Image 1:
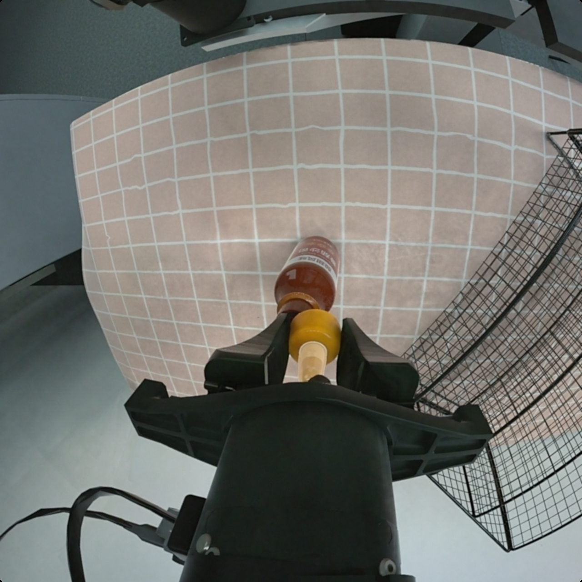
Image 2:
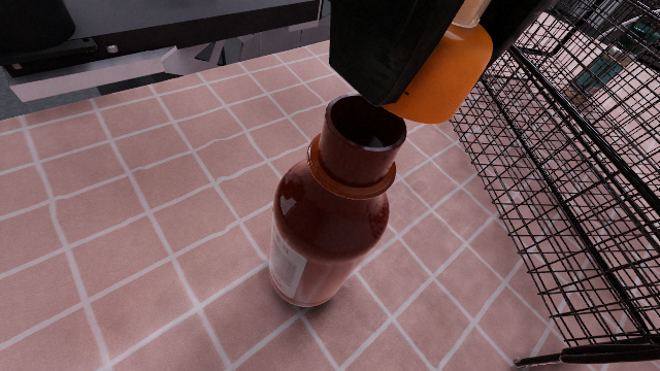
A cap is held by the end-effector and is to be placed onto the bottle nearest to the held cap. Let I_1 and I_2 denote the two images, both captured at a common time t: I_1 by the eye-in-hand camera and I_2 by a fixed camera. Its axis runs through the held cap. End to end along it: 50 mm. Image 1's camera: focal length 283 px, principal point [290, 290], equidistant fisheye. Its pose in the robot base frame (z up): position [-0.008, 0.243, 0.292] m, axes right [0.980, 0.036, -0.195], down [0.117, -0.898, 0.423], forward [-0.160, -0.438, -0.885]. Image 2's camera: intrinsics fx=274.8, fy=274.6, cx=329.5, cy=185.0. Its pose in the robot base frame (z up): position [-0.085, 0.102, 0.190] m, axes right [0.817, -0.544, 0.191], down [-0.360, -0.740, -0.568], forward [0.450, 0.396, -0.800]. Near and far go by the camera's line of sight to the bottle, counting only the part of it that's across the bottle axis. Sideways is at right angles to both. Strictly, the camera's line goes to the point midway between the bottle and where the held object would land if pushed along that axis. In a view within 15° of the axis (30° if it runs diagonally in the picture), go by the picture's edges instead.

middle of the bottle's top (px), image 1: [293, 326]
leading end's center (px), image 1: [315, 331]
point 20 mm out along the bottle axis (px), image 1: [286, 344]
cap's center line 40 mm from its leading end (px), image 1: [312, 374]
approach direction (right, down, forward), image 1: [0.19, -0.42, 0.88]
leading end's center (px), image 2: [405, 89]
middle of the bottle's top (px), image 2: [367, 119]
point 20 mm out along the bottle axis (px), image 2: [392, 54]
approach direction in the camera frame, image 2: [-0.19, 0.57, 0.80]
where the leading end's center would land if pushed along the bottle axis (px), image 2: [399, 103]
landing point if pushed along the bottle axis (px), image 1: [316, 326]
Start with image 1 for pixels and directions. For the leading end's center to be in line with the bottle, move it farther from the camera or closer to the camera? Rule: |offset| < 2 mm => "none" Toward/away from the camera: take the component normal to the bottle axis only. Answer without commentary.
farther
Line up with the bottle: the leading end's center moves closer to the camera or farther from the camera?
farther
